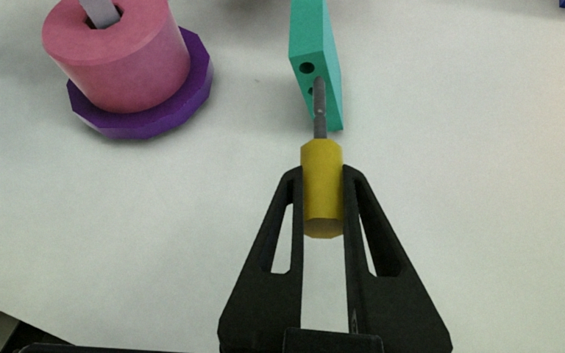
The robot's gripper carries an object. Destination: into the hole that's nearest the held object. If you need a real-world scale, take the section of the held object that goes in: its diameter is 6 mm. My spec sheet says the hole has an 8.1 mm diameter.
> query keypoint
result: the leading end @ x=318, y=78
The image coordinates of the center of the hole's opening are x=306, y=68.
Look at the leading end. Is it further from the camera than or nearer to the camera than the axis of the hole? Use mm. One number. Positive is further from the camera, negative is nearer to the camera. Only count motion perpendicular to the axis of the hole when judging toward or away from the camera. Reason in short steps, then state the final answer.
Leading end at x=318, y=78, hole at x=306, y=68
Gap along the axis ≈ 7.2 mm
Pushed straight in, it lands at x=318, y=67
Its miss has a component of 0.3 px nearer to the camera
Scale that way ≈ 1.46 px/mm
Offset = 0.3 / 1.46 = 0.2 mm
Final answer: -0.2

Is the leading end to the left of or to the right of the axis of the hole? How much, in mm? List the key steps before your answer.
Leading end at x=318, y=78, hole at x=306, y=68
Gap along the axis ≈ 7.2 mm
Pushed straight in, it lands at x=318, y=67
Its miss has a component of 11.8 px to the right
Scale that way ≈ 1.96 px/mm
Offset = 11.8 / 1.96 = 6.0 mm
Final answer: 6.0 mm right

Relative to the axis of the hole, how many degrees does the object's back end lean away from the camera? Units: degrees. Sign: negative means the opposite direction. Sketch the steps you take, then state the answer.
Leading end at x=318, y=78
50 mm back along its center line: x=320, y=156
If it were straight, that would be at x=319, y=165
The difference has a component of 8.1 px nearer to the camera
At about 1.17 px/mm, that's 8.1 / 1.17 = 6.9 mm
Its back end leans asin(6.9 / 50) = 8° that way, so its leading end points further from the camera
Final answer: -8
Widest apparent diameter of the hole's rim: 16 px
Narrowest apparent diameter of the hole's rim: 12 px
